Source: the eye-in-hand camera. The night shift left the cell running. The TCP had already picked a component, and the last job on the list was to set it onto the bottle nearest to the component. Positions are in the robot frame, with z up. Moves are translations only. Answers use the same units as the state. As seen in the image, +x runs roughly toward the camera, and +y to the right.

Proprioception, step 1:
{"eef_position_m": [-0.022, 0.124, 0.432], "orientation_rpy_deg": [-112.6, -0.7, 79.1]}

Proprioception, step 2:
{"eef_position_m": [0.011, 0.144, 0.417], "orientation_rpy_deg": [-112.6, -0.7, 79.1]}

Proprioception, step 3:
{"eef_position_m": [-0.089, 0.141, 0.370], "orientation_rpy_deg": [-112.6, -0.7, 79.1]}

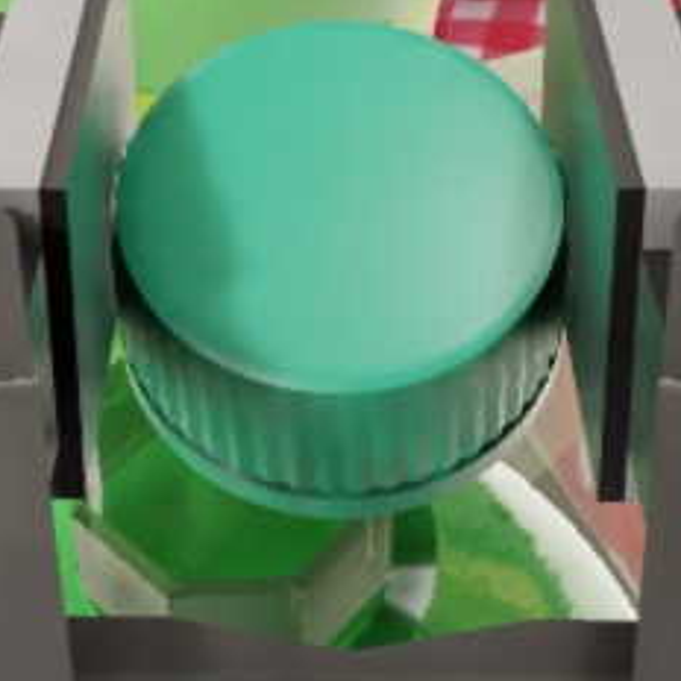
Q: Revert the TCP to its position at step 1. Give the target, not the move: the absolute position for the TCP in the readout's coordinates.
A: [-0.022, 0.124, 0.432]

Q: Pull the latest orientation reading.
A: [-112.6, -0.7, 79.1]
